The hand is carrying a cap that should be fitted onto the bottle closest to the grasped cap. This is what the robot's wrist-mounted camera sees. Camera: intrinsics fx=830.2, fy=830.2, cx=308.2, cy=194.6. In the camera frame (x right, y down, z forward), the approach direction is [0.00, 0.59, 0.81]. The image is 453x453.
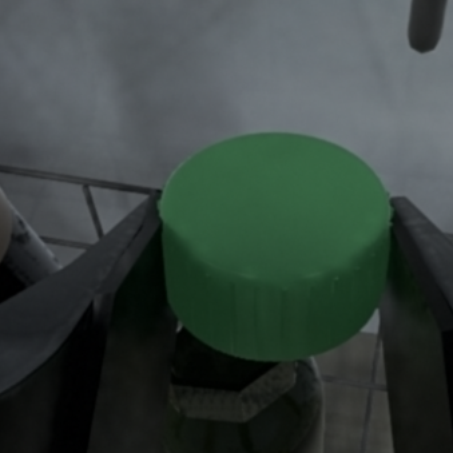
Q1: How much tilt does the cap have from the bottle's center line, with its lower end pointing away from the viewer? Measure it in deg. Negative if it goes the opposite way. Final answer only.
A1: -13
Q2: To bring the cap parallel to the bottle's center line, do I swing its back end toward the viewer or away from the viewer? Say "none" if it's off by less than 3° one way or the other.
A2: Toward
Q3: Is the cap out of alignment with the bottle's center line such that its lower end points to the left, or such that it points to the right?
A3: Left
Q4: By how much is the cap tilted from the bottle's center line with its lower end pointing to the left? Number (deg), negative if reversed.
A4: 4
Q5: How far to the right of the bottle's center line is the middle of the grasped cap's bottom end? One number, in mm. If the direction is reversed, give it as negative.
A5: 10.2
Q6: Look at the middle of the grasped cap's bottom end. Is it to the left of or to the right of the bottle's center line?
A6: Right
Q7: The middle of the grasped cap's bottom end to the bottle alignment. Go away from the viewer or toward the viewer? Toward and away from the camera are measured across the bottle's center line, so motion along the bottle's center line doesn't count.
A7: Away
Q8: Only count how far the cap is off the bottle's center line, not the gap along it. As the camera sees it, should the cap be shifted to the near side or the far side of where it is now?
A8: the far side
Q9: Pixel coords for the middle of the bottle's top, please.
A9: (221, 314)
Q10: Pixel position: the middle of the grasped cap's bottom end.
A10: (274, 276)
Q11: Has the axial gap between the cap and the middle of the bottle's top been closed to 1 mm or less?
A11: No
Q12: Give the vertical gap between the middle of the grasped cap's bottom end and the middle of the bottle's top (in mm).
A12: 16.5
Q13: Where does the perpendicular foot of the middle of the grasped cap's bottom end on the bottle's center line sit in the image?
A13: (212, 268)
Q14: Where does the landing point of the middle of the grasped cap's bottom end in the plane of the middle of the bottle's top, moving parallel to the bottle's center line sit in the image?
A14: (277, 322)
